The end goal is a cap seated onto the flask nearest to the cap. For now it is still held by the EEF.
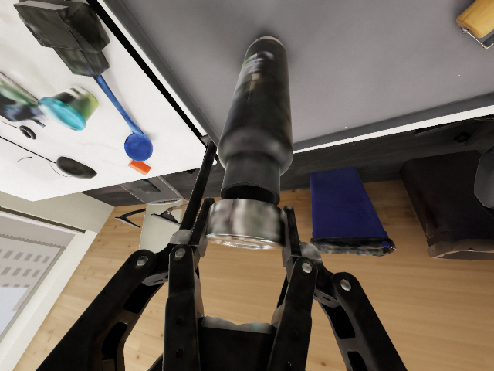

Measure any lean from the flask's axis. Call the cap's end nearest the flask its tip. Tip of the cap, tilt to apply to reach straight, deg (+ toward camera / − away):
-6°

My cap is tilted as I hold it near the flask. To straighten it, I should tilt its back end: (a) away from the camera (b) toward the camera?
b
